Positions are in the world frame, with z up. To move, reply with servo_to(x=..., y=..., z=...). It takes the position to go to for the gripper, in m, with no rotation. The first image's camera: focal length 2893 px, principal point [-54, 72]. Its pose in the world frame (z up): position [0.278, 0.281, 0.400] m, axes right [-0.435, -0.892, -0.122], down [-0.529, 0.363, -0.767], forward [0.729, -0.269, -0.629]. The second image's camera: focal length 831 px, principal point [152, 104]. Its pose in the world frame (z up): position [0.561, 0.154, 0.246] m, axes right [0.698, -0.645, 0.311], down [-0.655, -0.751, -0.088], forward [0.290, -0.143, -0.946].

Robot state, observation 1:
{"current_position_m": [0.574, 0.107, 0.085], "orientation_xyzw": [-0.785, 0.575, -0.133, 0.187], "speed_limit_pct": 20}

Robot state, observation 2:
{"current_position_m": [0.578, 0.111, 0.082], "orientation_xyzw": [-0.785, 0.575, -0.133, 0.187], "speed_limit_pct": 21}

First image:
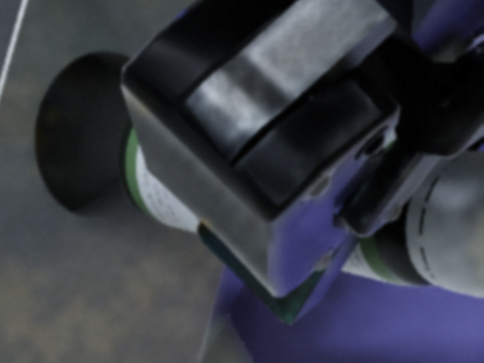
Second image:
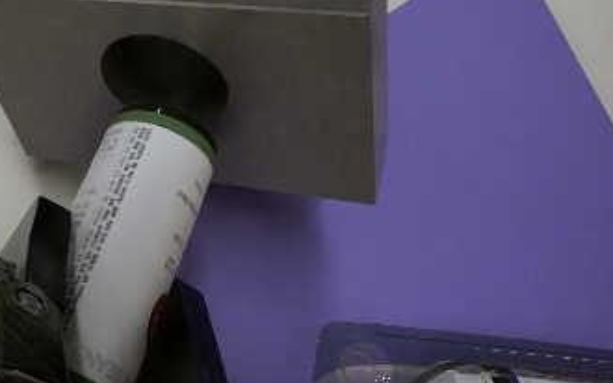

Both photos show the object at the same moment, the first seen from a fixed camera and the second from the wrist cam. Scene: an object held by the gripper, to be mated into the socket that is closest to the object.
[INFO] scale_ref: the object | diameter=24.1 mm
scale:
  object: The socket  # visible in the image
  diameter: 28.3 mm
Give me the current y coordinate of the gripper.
0.111
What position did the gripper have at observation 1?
[0.574, 0.107, 0.085]
